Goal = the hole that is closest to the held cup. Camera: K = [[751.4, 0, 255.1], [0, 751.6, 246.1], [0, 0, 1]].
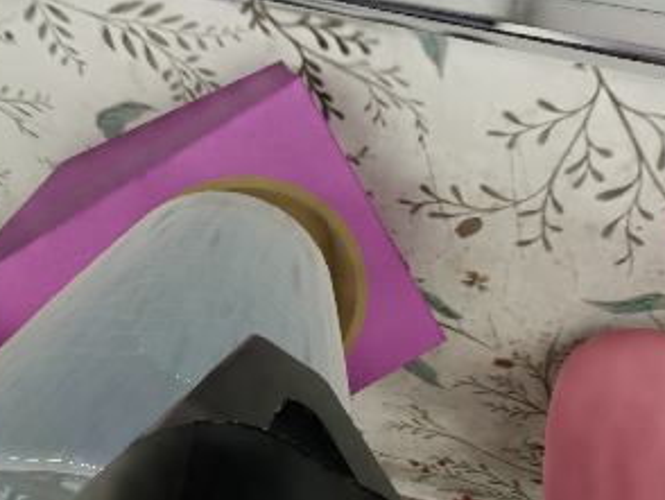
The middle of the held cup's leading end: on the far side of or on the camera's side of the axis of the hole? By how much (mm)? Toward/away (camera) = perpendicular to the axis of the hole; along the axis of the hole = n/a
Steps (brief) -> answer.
Leading end at [222, 295], hole at [243, 300]
Gap along the axis ≈ 8.2 mm
Pushed straight in, it lands at [220, 286]
Its miss has a component of 19.3 px towards the camera
Scale that way ≈ 2.96 px/mm
Offset = 19.3 / 2.96 = 6.5 mm
Final answer: 6.5 mm to the camera's side

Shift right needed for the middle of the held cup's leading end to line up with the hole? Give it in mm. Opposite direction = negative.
6.0

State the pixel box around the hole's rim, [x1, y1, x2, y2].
[125, 187, 356, 403]

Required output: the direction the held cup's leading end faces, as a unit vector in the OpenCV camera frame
[0.10, -0.34, 0.93]

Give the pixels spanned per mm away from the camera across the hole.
2.9
